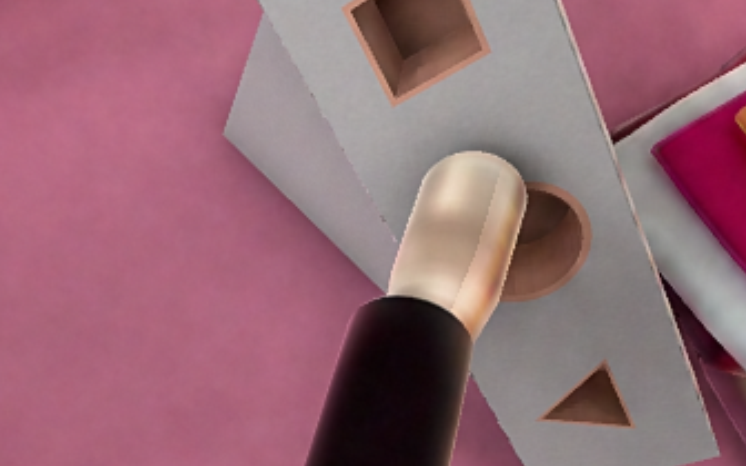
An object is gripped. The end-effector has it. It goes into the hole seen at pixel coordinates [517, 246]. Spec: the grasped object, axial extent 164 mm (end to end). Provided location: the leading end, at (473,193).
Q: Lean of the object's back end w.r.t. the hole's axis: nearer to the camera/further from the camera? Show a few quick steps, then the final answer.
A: Leading end at (473,193)
50 mm back along its center line: (430,362)
If it were straight, that would be at (471,322)
The difference has a component of 41.6 px further from the camera
At about 4.45 px/mm, that's 41.6 / 4.45 = 9.3 mm
Its back end leans asin(9.3 / 50) = 11° that way, so its leading end points nearer to the camera
Final answer: Further
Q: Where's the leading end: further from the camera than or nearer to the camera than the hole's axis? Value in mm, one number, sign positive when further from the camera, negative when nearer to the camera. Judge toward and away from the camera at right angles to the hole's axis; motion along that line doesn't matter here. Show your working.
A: Leading end at (473,193), hole at (517,246)
Gap along the axis ≈ 4.9 mm
Pushed straight in, it lands at (473,183)
Its miss has a component of 67.5 px nearer to the camera
Scale that way ≈ 3.97 px/mm
Offset = 67.5 / 3.97 = 17.0 mm
Final answer: -17.0
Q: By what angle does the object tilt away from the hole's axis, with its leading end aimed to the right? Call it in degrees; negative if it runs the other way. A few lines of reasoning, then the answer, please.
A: Leading end at (473,193)
50 mm back along its center line: (430,362)
If it were straight, that would be at (471,322)
The difference has a component of 43.8 px to the left
At about 5.6 px/mm, that's 43.8 / 5.6 = 7.8 mm
Its back end leans asin(7.8 / 50) = 9° that way, so its leading end points to the right
Final answer: 9
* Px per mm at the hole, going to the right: 4.4
